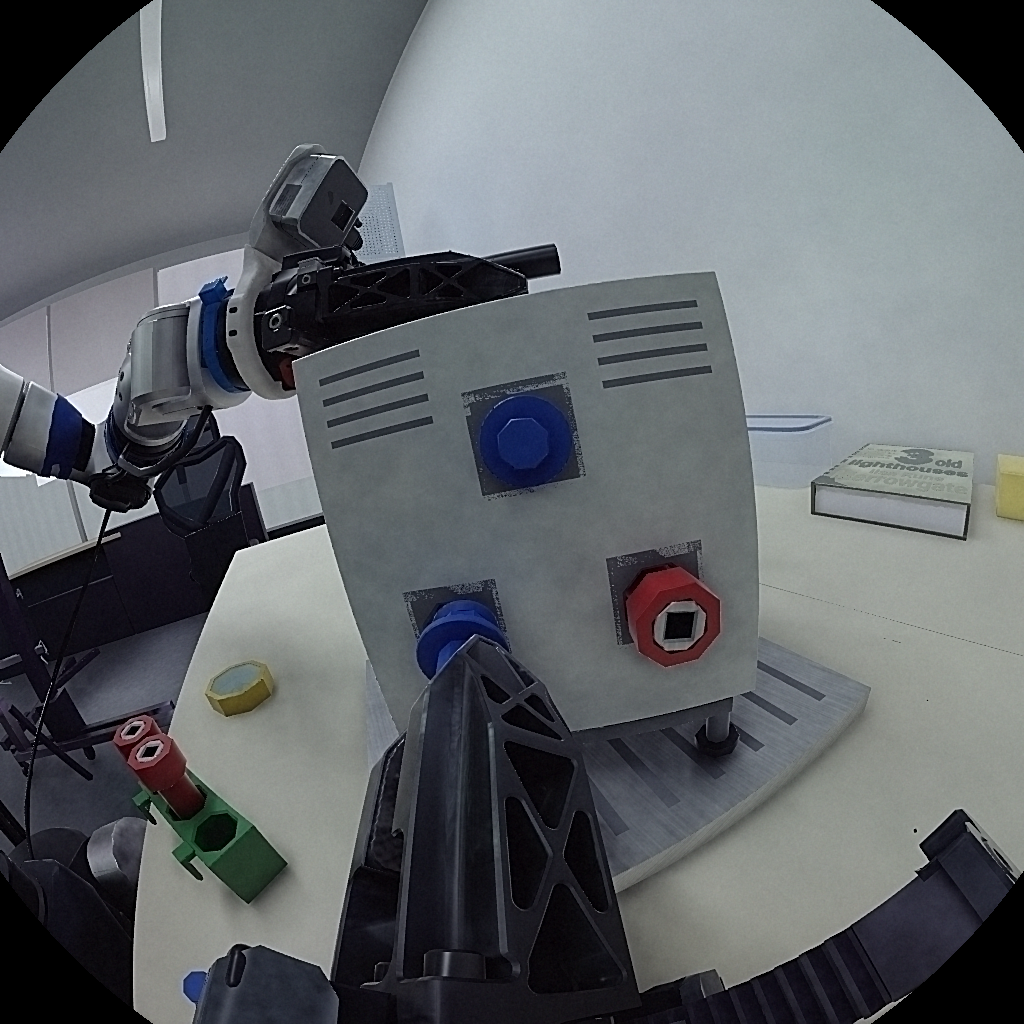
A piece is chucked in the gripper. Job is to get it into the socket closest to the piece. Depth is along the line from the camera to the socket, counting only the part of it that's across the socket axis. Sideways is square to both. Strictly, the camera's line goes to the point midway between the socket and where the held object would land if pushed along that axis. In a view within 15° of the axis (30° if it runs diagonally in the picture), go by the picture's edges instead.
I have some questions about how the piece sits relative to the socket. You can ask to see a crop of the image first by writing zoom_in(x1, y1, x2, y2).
zoom_in(360, 560, 540, 740)
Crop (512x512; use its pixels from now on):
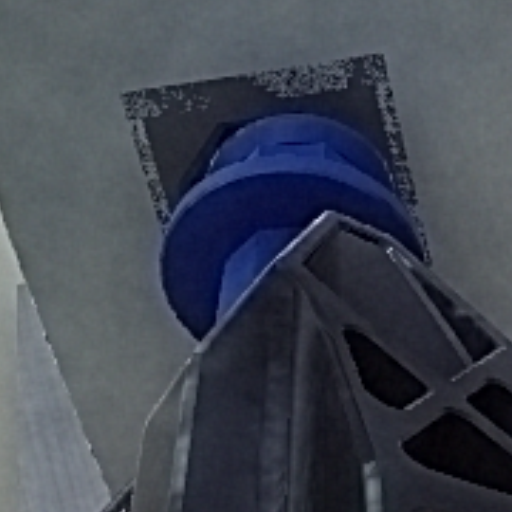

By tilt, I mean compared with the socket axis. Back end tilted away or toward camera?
away

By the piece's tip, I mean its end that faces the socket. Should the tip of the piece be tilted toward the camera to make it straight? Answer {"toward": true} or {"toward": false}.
{"toward": false}

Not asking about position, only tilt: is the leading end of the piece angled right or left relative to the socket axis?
Left

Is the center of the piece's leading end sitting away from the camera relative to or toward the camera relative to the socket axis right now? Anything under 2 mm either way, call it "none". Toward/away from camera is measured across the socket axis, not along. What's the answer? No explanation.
Toward

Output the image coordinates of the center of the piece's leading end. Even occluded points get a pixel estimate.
(300, 184)

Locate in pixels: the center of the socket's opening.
(285, 207)

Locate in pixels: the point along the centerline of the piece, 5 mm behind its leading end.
(298, 212)

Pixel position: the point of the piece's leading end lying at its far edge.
(274, 250)

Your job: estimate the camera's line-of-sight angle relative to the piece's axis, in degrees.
33°

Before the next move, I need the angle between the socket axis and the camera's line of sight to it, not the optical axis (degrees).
30°

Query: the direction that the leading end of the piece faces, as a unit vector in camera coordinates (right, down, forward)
[-0.05, -0.31, 0.95]

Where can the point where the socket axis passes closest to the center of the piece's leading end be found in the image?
(279, 224)

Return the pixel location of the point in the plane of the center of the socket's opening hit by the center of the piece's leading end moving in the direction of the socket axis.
(306, 168)
